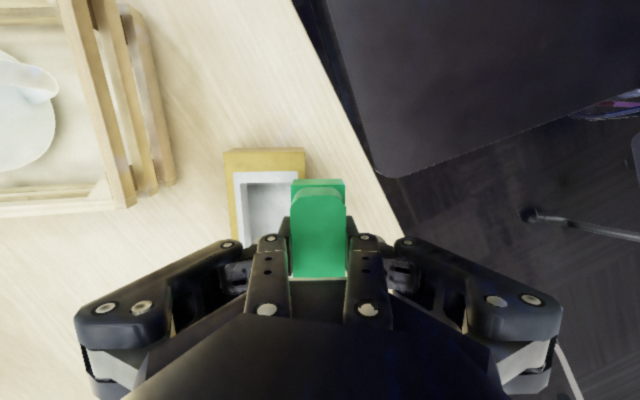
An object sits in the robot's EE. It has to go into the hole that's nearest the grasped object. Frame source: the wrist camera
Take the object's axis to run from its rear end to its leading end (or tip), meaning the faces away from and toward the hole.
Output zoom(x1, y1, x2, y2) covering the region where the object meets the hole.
zoom(150, 70, 440, 360)
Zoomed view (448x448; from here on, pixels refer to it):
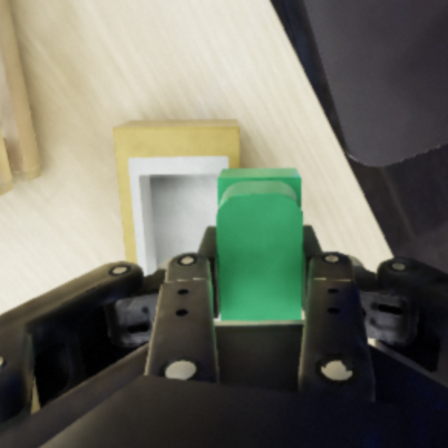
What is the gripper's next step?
Tilt the object's rear end 5 degrees right, pivoting on its leading end. Shift the object 33 mm left and 5 mm away from the camera. Then guide it straight in.
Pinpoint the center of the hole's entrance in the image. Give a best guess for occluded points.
(183, 247)
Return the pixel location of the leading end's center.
(260, 240)
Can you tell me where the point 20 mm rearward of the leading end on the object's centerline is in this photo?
(260, 258)
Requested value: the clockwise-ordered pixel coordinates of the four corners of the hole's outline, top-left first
(138, 174), (219, 173), (224, 311), (150, 315)
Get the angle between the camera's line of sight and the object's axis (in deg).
20
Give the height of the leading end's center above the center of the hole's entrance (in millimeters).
4
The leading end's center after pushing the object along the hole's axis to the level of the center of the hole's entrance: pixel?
(259, 236)
